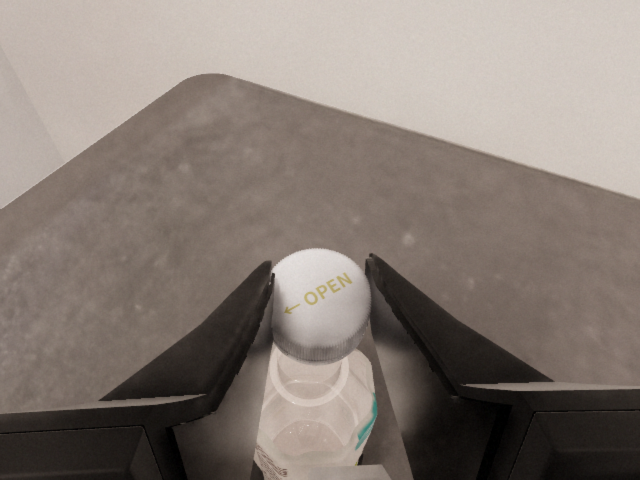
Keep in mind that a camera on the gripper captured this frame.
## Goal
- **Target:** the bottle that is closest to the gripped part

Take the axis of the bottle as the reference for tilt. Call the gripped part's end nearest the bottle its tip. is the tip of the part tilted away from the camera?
yes

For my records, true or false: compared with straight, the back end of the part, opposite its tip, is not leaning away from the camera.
True

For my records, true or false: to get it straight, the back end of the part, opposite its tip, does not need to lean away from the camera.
False

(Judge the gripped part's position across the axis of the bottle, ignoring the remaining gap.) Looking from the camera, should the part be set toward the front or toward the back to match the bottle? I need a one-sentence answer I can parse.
It should be set toward the back.

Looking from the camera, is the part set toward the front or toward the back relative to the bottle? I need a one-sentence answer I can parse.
It is set toward the front.

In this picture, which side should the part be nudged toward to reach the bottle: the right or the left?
It should be nudged toward the left.

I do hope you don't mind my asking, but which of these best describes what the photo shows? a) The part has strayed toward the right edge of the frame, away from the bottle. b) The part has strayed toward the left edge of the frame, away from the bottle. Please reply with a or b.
a

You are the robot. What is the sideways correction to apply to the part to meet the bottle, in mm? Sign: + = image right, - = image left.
-2 mm
